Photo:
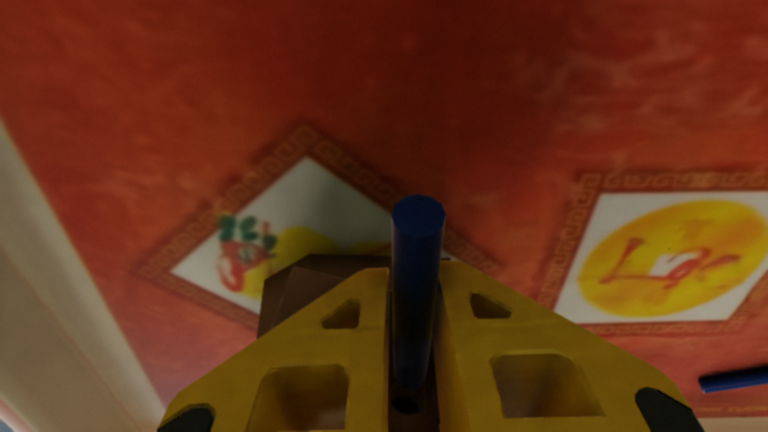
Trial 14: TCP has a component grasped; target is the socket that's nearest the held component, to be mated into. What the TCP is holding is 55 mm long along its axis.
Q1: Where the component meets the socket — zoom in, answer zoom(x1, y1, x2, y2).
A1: zoom(320, 272, 480, 432)
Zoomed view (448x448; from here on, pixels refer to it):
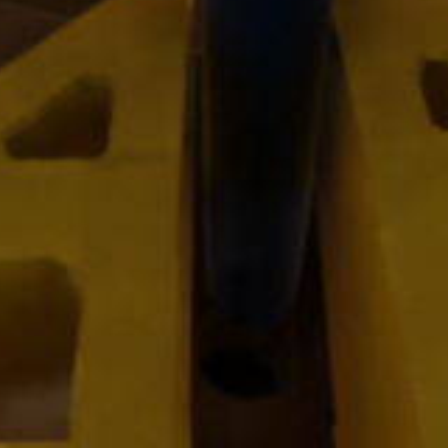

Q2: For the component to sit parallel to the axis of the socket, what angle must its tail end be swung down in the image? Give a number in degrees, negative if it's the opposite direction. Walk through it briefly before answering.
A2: Leading end at [252, 286]
30 mm back along its center line: [262, 92]
If it were straight, that would be at [290, 149]
The difference has a component of 58.1 px up in the image
At about 16.6 px/mm, that's 58.1 / 16.6 = 3.5 mm
Its tail end leans asin(3.5 / 30) = 7° that way, so its leading end points down in the image
Answer: 7

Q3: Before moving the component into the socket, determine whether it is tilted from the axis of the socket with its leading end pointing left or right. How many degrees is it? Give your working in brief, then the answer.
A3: Leading end at [252, 286]
30 mm back along its center line: [262, 92]
If it were straight, that would be at [290, 149]
The difference has a component of 25.0 px left
At about 17.38 px/mm, that's 25.0 / 17.38 = 1.4 mm
Its tail end leans asin(1.4 / 30) = 3° that way, so its leading end points right
Answer: Right, 3°

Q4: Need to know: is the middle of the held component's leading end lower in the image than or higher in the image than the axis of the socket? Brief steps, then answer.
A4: Leading end at [252, 286], socket at [247, 343]
Gap along the axis ≈ 2.2 mm
Pushed straight in, it lands at [250, 293]
Its miss has a component of 49.2 px up in the image
Scale that way ≈ 13.78 px/mm
Offset = 49.2 / 13.78 = 3.6 mm
Answer: Higher
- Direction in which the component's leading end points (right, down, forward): [0.02, 0.59, 0.80]
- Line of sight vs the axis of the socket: 13°
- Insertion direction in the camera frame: [-0.03, 0.50, 0.87]
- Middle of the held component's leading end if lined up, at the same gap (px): [249, 335]
